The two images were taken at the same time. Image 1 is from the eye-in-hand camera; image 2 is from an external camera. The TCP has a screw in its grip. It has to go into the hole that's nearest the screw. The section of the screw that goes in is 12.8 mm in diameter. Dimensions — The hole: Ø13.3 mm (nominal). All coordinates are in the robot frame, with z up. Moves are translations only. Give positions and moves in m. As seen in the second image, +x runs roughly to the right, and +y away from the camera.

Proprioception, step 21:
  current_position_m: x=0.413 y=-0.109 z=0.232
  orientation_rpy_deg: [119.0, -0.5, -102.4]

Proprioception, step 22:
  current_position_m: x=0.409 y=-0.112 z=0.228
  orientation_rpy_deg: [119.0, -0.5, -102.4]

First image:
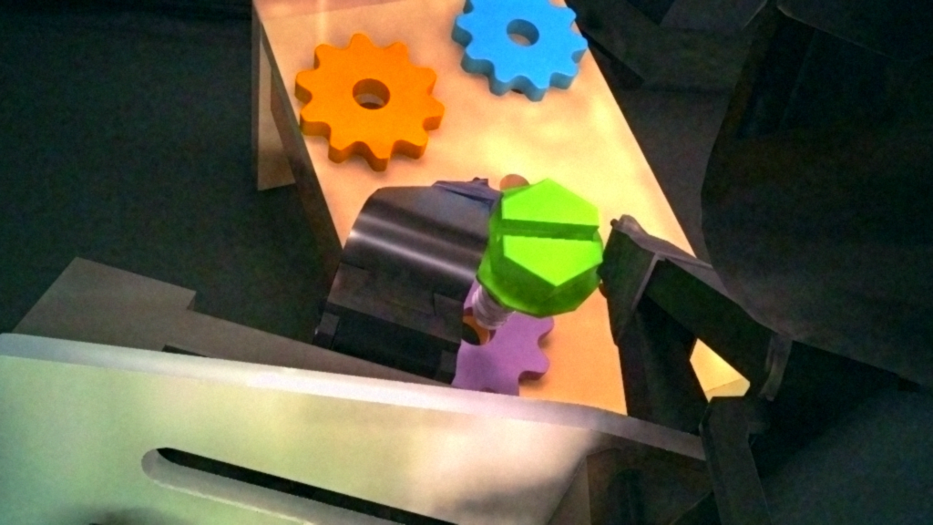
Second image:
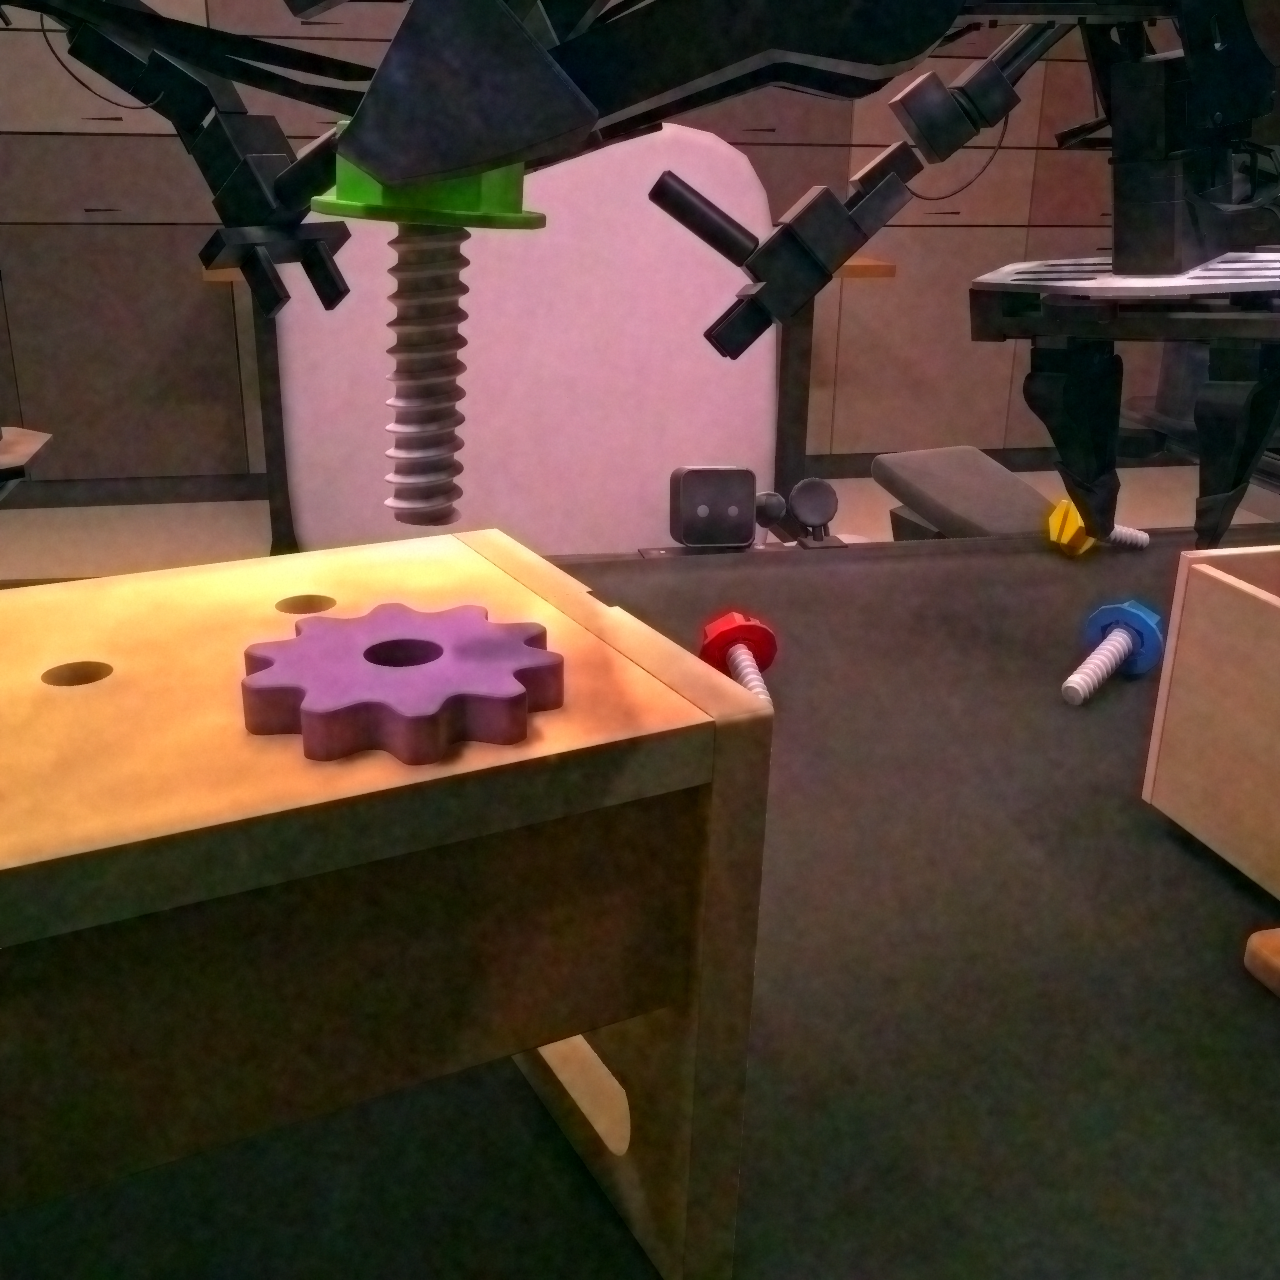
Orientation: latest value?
[119.0, -0.5, -102.4]
